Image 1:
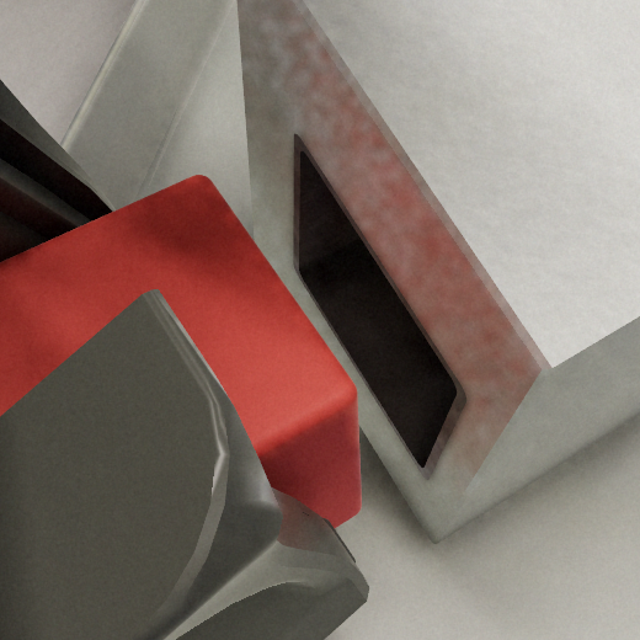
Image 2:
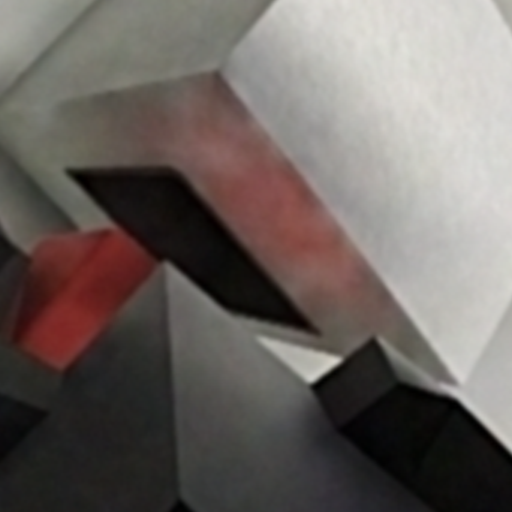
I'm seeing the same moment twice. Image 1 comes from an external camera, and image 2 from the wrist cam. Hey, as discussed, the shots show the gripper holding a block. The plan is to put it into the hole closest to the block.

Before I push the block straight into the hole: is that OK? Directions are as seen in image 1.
Not yet. Twist the block 9 degrees clockwise, as seen from its back end. Shift the block 1.5 mm toward the bottom of the picture and 3.7 mm to the far side. Then guide it straight in.
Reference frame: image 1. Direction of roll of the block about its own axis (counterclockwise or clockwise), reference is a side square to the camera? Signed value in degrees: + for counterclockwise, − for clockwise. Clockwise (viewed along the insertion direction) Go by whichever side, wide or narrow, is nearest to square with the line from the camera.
27
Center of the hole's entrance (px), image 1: (366, 322)
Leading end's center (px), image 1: (290, 349)
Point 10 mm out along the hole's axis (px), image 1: (301, 357)
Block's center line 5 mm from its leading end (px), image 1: (255, 368)
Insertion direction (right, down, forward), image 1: [0.81, -0.44, 0.39]
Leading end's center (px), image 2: (154, 299)
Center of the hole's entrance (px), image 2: (184, 248)
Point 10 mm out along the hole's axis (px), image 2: (149, 291)
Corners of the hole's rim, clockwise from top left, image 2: (70, 174), (177, 174), (313, 330), (189, 300)
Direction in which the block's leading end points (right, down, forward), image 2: [0.60, -0.72, 0.34]
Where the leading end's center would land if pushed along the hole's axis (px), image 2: (195, 248)
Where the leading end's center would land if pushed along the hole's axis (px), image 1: (367, 309)
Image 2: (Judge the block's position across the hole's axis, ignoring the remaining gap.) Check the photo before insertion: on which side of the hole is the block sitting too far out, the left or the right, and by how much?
The right, 1.6 mm
